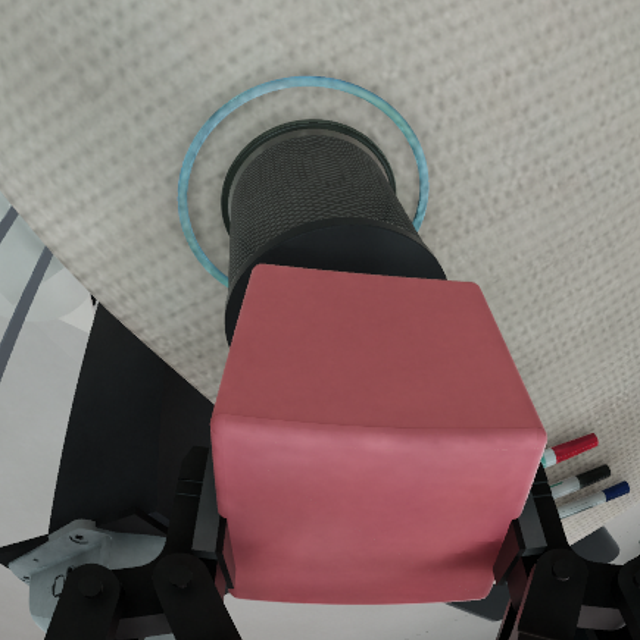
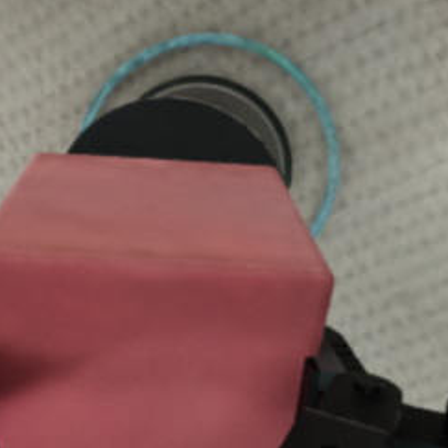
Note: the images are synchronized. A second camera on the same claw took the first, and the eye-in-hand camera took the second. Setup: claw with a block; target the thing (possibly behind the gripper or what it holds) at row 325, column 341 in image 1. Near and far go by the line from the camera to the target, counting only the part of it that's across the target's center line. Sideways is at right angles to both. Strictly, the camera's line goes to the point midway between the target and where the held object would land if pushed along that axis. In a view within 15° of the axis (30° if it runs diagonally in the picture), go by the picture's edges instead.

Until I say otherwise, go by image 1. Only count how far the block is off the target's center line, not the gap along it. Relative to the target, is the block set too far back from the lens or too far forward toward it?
Too far forward toward the lens, 6 mm.
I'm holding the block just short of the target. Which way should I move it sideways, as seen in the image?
Left.
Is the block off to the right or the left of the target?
It's off to the right.
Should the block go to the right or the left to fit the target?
It should go to the left.
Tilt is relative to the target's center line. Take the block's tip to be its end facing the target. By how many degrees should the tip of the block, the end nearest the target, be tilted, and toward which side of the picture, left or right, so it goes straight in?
8° to the left
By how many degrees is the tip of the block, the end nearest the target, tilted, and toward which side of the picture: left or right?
8° to the right
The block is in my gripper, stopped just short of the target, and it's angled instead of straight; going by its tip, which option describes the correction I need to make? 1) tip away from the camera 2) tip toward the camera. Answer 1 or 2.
2
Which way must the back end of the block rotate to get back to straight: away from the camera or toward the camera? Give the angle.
Away from the camera, 8°
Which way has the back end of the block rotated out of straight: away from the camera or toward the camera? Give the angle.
Toward the camera, 8°
